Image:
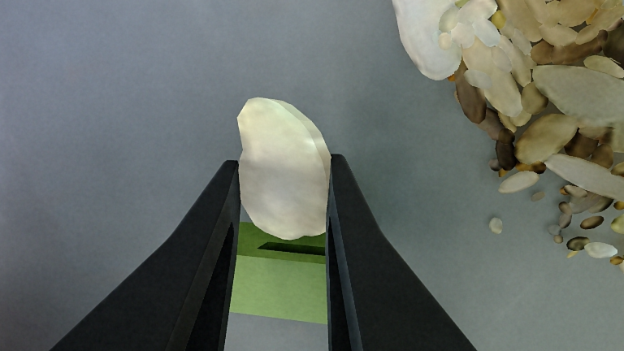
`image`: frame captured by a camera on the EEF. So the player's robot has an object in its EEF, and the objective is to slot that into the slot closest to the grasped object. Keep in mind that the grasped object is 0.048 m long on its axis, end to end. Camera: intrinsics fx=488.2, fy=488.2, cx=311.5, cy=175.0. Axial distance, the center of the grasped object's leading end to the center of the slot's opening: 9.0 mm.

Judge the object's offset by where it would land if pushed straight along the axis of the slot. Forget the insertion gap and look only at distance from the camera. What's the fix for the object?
Move it away from the camera.

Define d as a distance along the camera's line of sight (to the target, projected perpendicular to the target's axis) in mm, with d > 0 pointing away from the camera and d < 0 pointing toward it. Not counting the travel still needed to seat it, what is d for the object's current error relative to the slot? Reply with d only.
-3.0

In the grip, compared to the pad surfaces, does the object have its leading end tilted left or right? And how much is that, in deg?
Right, 7 deg

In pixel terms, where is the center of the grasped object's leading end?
(292, 238)

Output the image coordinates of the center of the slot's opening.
(300, 249)

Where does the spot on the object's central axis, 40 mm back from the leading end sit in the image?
(275, 126)

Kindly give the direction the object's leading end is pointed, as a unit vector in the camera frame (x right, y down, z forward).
[0.07, 0.72, 0.69]

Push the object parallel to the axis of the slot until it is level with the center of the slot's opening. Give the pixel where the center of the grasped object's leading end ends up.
(296, 257)

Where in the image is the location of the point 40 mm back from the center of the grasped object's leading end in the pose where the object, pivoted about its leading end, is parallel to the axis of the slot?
(274, 124)

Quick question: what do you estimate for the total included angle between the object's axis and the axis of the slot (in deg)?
1 deg

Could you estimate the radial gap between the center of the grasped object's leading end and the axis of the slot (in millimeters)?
3.4 mm
